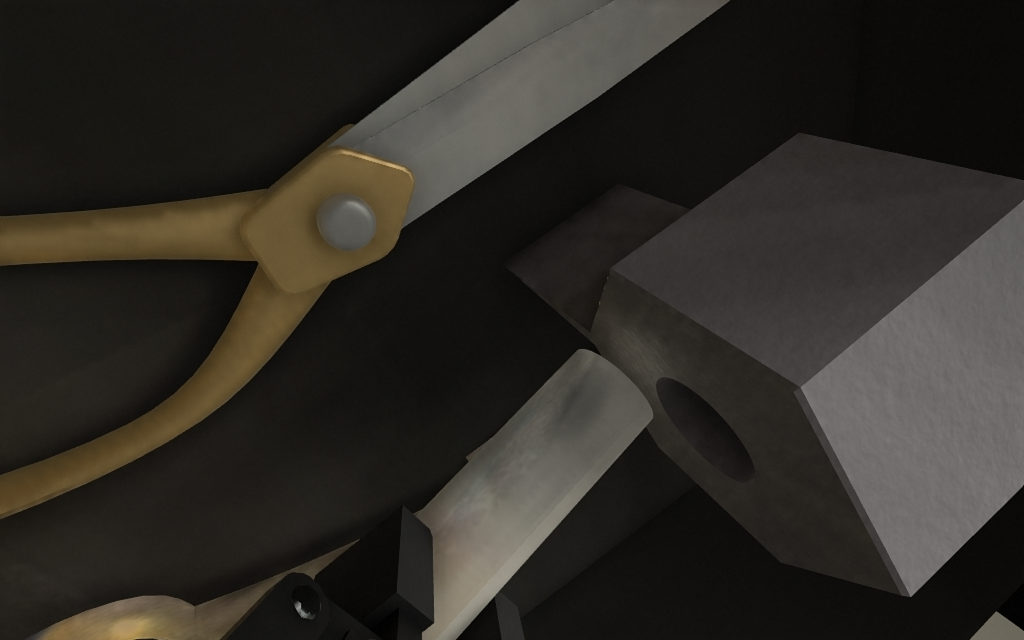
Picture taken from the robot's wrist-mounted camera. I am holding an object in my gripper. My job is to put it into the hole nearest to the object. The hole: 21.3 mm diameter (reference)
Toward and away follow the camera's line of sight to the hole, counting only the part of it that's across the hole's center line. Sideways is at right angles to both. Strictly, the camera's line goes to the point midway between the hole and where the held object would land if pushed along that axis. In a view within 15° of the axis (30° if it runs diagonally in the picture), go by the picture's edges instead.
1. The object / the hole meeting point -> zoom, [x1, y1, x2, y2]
[240, 30, 850, 640]
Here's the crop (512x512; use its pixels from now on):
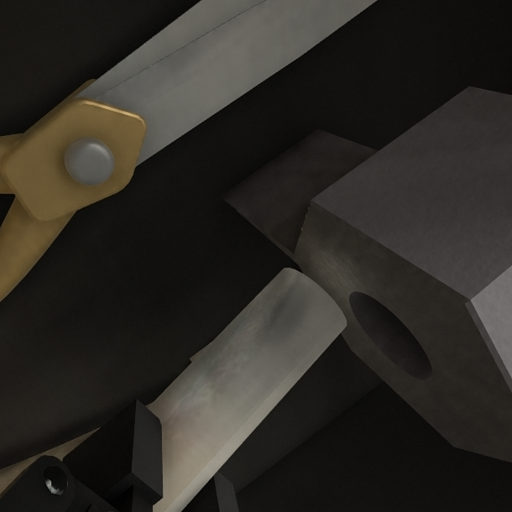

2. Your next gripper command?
Swing the object's rear end 9.0° up in the image, pivoting on its leading end. Move the object 15.0 mm down in the image and 5.6 mm closer to the camera. Then guide it straight in.
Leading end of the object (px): [314, 296]
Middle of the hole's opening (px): [387, 335]
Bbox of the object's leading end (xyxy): [283, 266, 347, 326]
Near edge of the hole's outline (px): [406, 327]
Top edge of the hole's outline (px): [350, 293]
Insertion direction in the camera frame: [0.80, -0.57, 0.16]
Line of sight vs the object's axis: 75.1°

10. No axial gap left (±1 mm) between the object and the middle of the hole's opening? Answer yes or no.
No
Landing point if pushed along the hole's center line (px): [331, 283]
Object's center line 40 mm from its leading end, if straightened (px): [162, 413]
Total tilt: 9.0°
